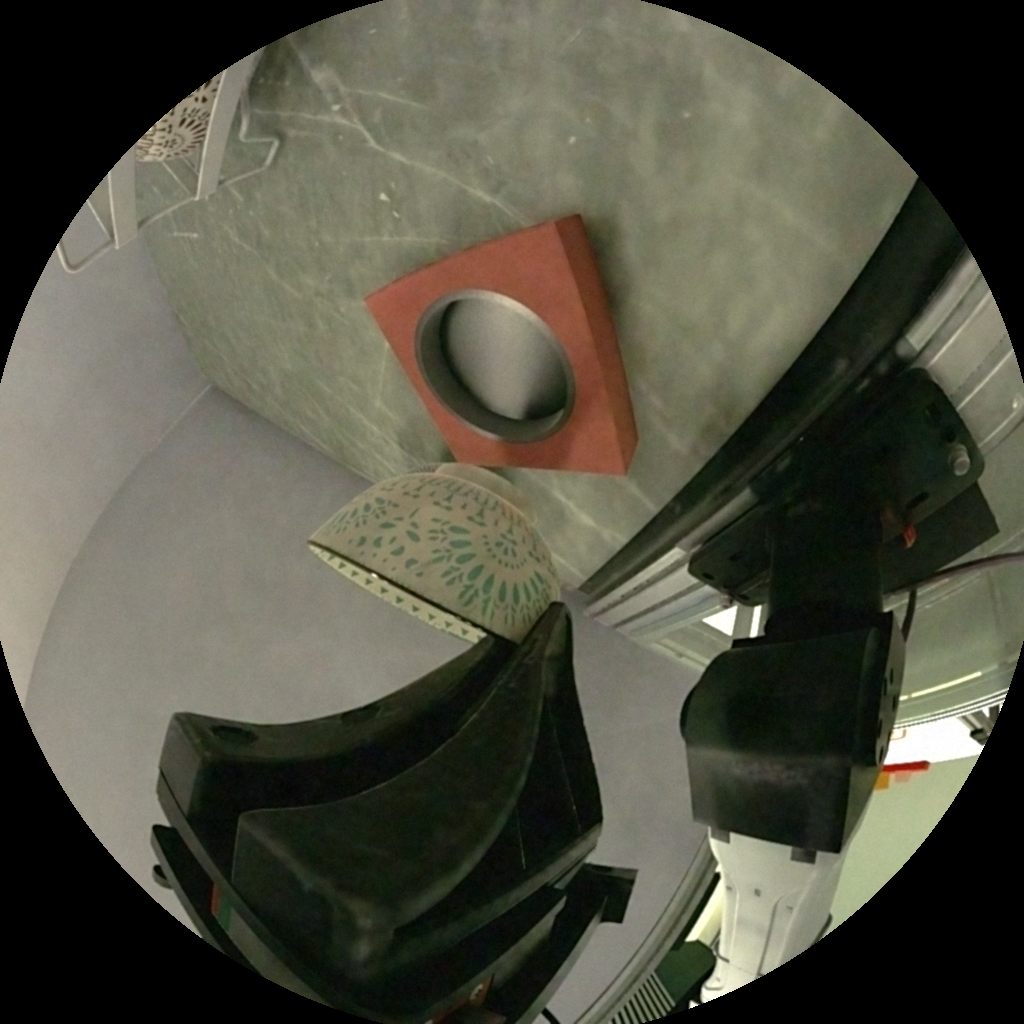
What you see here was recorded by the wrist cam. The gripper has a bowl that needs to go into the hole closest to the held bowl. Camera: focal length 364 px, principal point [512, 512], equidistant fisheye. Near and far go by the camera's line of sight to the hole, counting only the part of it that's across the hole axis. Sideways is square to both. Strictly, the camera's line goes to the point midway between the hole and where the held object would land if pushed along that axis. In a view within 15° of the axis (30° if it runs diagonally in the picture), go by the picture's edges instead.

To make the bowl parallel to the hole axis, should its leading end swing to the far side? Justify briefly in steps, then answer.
If it were straight, the bowl would be seen about 61° from end-on
It's seen about 66° from end-on
Its back end leans 66 - 61 = 5° to the far side, so its leading end points to the near side
Answer: Yes
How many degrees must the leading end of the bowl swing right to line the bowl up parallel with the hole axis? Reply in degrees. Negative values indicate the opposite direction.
6
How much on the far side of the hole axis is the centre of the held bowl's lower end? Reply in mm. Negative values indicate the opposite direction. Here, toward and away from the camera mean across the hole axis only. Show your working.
Leading end at [485, 497], hole at [487, 374]
Gap along the axis ≈ 41.0 mm
Pushed straight in, it lands at [522, 442]
Its miss has a component of 32.2 px to the far side
Scale that way ≈ 1.31 px/mm
Offset = 32.2 / 1.31 = 24.6 mm
Answer: 24.6
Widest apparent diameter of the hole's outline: 165 px
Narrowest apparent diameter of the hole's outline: 118 px
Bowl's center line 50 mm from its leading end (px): [437, 590]
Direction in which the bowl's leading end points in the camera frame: [0.39, -0.82, 0.41]
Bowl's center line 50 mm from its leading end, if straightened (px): [429, 584]
